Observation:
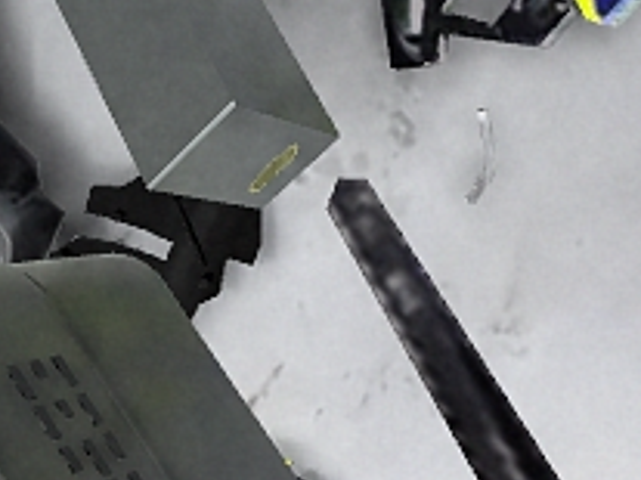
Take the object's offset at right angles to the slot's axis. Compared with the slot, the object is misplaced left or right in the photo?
Right
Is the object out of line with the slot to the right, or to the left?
right
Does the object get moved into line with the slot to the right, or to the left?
left
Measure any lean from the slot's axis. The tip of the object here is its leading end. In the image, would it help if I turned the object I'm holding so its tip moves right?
Yes
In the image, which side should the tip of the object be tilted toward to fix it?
Right
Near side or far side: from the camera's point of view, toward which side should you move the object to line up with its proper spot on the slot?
Far side
